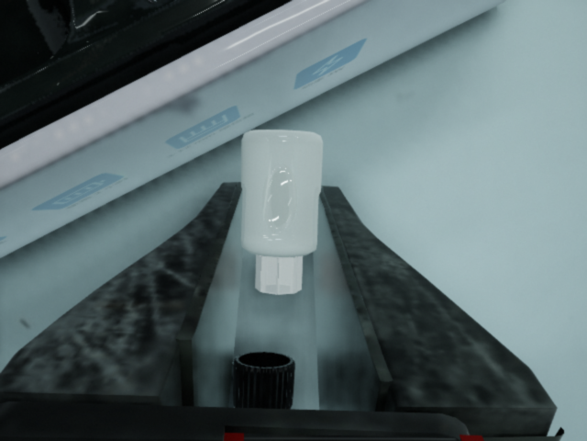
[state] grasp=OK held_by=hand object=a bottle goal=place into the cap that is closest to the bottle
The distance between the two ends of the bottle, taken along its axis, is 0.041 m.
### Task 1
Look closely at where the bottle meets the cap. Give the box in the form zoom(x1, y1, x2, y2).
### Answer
zoom(120, 90, 450, 420)
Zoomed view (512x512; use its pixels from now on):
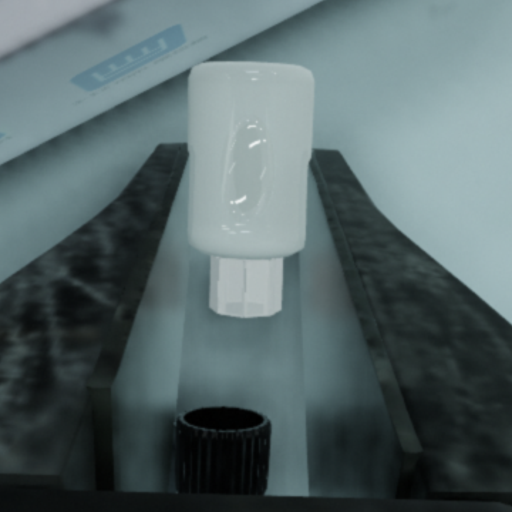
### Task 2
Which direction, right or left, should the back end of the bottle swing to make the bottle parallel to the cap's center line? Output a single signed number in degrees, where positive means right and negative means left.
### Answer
1
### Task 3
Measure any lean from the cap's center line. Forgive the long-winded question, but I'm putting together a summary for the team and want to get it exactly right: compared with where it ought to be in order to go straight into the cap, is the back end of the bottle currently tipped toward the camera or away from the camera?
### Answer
Toward
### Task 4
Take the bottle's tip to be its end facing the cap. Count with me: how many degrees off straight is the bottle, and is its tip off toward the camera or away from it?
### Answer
6 degrees, away from the camera.
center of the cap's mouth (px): (223, 418)
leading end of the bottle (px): (245, 308)
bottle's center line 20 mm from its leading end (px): (248, 191)
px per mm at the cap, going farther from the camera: 1.7
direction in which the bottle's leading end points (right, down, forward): [-0.03, 0.99, 0.11]
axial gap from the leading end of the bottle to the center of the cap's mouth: 18.8 mm
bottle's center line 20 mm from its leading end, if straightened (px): (250, 191)
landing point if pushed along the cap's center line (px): (240, 418)
